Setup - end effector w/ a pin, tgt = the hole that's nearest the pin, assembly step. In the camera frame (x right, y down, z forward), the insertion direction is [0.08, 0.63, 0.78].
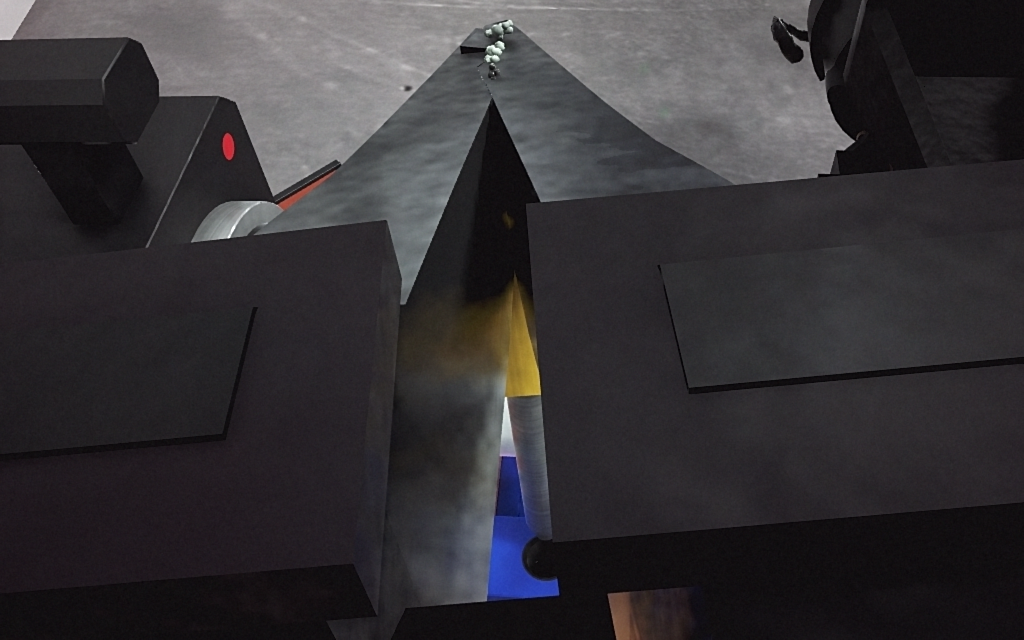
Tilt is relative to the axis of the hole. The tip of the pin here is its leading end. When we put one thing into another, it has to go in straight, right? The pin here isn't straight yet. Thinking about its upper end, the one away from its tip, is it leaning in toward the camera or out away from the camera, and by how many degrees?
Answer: Out away from the camera, 3 degrees.
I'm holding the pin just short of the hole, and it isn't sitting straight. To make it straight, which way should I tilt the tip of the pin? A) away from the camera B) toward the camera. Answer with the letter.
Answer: A
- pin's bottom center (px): (546, 531)
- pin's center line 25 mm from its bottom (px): (536, 457)
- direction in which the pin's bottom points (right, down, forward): [0.09, 0.67, 0.74]
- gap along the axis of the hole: 2.7 mm
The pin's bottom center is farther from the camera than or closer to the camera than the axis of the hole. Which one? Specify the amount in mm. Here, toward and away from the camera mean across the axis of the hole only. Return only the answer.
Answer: 4.0 mm farther
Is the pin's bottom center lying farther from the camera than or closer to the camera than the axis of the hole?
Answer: farther
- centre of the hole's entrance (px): (546, 557)
